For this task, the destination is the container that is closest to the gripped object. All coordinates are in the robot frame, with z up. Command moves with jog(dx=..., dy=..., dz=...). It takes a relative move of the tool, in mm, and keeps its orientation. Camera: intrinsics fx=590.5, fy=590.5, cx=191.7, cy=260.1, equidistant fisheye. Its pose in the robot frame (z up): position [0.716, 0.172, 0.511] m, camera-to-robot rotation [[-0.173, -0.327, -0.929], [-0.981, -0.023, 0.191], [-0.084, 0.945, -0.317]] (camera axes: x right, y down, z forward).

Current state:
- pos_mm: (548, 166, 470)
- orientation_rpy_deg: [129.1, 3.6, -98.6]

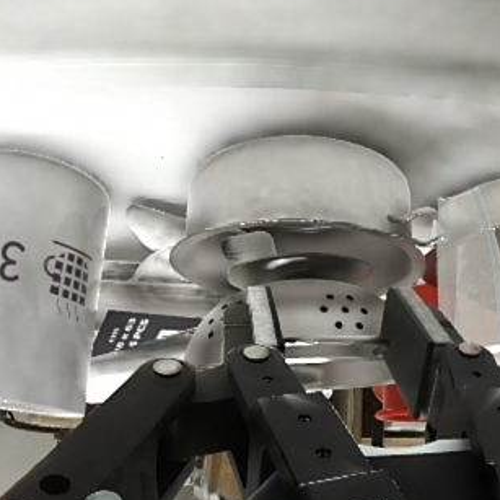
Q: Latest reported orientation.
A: [129.1, 3.6, -98.6]
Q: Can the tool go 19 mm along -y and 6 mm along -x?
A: jog(dx=-6, dy=-19, dz=0)
